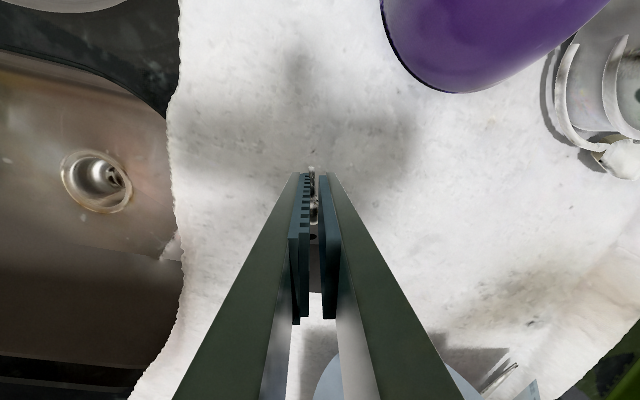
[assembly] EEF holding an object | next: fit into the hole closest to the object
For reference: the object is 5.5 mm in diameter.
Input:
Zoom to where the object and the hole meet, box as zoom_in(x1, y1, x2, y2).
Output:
zoom_in(250, 130, 380, 260)
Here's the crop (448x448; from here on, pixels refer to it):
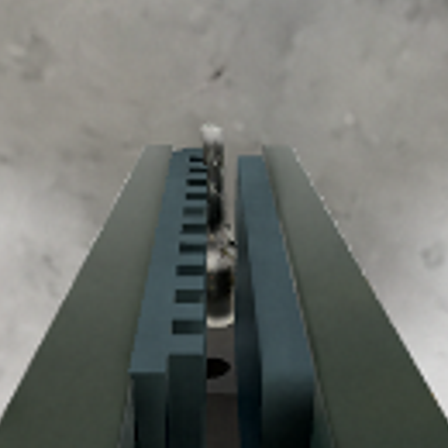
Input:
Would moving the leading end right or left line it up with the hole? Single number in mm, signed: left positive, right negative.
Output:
1.6
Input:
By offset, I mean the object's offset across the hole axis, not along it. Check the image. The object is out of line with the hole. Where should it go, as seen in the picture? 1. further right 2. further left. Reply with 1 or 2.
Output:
2
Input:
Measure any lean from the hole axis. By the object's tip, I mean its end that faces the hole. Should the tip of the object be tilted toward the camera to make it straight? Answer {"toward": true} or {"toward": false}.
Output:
{"toward": true}
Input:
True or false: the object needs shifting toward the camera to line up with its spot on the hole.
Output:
False
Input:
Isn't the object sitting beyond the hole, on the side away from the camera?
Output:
No
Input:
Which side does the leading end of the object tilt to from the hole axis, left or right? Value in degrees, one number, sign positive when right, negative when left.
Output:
-1
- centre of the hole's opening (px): [207, 367]
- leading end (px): [217, 315]
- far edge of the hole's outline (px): [207, 357]
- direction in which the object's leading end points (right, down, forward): [0.00, 0.79, 0.61]
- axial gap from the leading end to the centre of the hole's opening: 10.9 mm
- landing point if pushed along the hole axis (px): [221, 392]
